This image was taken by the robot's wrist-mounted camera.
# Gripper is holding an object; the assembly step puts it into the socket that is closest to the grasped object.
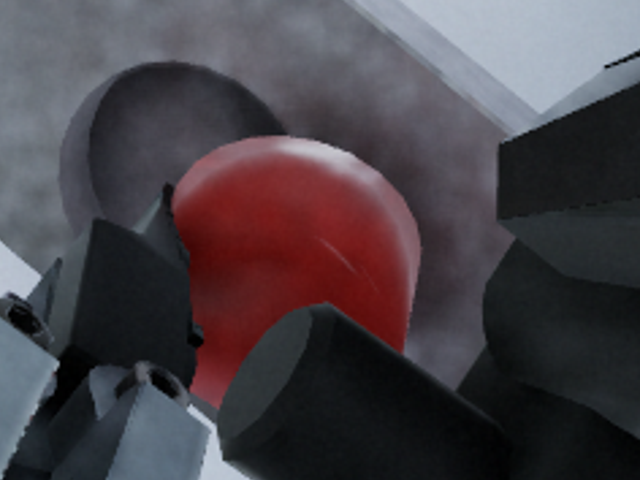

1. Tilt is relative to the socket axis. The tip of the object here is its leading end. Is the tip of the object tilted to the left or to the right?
The tip is tilted to the left.
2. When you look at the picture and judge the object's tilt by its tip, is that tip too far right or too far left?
The tip is too far left.
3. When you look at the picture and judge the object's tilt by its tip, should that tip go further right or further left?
The tip should go further right.
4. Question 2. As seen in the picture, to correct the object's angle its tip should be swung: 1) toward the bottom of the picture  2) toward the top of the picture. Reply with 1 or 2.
1
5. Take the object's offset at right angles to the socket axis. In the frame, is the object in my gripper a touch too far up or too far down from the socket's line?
down
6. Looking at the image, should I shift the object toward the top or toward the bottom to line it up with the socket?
Shift it toward the top of the image.
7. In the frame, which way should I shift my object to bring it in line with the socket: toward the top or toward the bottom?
top
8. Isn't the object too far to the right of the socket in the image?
Yes
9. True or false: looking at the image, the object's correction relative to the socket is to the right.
False
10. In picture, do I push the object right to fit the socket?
No
